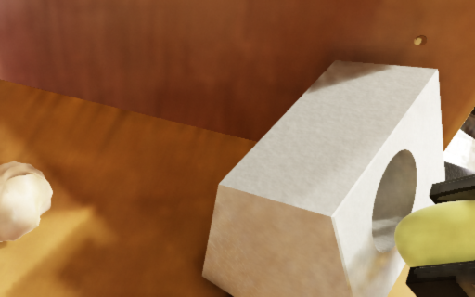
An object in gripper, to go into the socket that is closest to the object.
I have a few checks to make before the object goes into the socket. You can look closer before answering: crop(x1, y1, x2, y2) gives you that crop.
crop(265, 87, 475, 297)
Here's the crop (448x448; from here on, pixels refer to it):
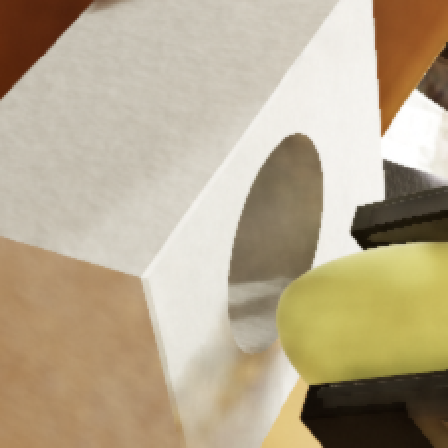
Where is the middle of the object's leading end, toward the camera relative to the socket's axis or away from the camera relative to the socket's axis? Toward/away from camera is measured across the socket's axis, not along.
Away
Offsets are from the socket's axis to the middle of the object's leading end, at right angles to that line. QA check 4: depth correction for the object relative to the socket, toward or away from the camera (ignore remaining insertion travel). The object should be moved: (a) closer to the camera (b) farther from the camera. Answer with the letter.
a
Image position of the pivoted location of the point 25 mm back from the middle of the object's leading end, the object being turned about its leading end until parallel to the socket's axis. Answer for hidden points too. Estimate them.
(426, 350)
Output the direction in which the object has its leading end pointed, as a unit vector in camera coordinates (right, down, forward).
[-0.77, -0.17, 0.61]
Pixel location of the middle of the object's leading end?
(279, 308)
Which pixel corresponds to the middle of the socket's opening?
(278, 243)
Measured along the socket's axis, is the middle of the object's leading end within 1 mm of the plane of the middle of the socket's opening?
Yes
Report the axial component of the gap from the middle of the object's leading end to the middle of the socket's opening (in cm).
0.02 cm
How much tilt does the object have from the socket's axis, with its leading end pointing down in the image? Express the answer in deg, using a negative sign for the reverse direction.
0
